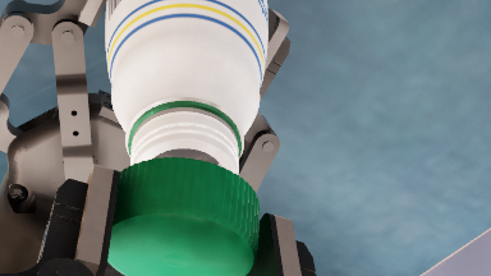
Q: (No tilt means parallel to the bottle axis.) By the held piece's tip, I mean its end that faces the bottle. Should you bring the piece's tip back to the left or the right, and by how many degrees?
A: The left, 5°
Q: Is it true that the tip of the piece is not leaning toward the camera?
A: No
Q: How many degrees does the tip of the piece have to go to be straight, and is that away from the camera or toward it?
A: 9°, away from the camera
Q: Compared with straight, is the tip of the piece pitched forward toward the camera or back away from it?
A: The tip is pitched forward toward the camera.
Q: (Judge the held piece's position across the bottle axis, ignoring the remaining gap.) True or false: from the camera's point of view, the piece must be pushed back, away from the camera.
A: True
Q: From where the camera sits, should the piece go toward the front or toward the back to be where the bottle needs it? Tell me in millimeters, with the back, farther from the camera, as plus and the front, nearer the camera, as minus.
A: +20 mm
